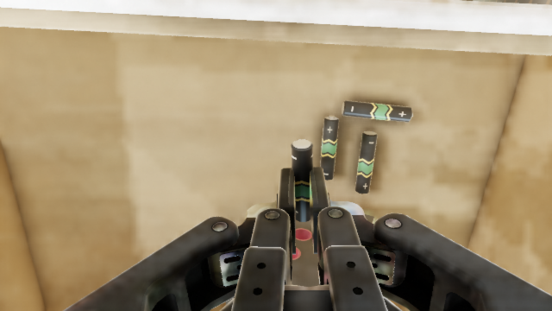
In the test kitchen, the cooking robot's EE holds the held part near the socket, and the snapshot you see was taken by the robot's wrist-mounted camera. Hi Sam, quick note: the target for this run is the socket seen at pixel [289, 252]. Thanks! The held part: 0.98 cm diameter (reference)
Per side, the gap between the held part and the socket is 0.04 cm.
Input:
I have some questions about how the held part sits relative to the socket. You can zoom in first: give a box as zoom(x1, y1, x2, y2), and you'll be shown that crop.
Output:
zoom(220, 110, 390, 280)
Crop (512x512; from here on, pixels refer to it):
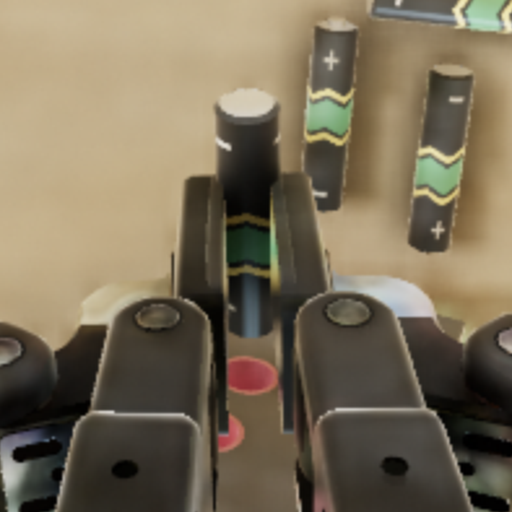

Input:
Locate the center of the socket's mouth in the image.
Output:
(209, 430)

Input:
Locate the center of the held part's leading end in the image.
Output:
(250, 326)

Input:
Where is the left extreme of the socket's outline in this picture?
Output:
(180, 427)

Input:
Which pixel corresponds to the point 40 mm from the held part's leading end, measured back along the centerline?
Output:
(247, 123)

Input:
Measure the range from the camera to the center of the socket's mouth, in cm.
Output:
20.0 cm

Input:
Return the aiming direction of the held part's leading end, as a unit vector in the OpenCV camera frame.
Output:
[0.05, 0.84, 0.54]

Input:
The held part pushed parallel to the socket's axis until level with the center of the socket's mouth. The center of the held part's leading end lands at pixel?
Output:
(240, 452)

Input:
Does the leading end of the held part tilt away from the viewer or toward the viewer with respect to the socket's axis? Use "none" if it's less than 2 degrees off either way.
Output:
Away

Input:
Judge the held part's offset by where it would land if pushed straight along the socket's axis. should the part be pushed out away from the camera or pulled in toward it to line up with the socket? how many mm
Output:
pushed out away from the camera, 5.5 mm

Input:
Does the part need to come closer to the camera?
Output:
No.

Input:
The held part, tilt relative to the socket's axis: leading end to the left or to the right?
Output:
Right

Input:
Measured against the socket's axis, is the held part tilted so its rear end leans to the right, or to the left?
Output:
Left

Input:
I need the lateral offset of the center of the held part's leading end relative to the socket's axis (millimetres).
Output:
7.9 mm
